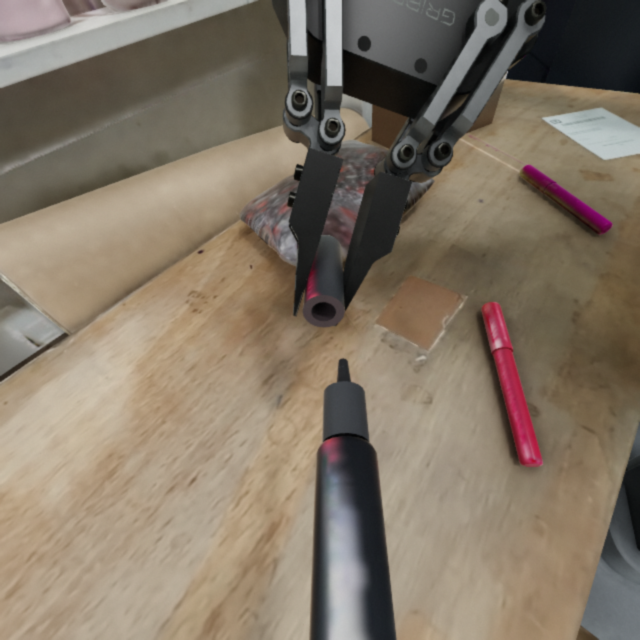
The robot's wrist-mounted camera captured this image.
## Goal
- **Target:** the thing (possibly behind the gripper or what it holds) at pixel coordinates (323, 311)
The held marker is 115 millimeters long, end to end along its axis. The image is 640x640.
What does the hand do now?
Shift the held marker 7 mm left. Then push it straight in.
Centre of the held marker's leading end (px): (343, 360)
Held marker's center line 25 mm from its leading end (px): (345, 436)
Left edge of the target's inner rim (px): (311, 311)
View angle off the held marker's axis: 49°
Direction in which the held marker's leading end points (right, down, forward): [0.03, -0.66, 0.75]
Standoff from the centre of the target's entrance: 23 mm
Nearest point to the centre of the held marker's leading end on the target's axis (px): (321, 358)
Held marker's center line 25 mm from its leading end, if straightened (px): (345, 436)
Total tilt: 0°
